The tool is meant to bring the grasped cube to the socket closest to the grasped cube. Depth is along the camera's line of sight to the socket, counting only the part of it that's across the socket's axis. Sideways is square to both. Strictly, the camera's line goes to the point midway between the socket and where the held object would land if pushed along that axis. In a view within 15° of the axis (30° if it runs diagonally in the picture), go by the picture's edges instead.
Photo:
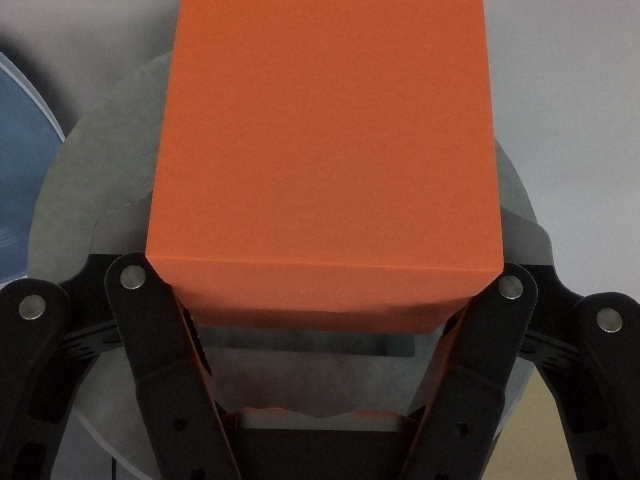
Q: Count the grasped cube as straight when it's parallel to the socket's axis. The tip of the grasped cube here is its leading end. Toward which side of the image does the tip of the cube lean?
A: Right
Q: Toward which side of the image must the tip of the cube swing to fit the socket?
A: Left
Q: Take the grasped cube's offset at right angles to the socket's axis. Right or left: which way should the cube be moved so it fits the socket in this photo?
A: left
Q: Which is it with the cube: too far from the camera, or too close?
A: Too far from the camera, 1 mm.
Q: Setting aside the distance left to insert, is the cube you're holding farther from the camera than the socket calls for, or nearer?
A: Farther
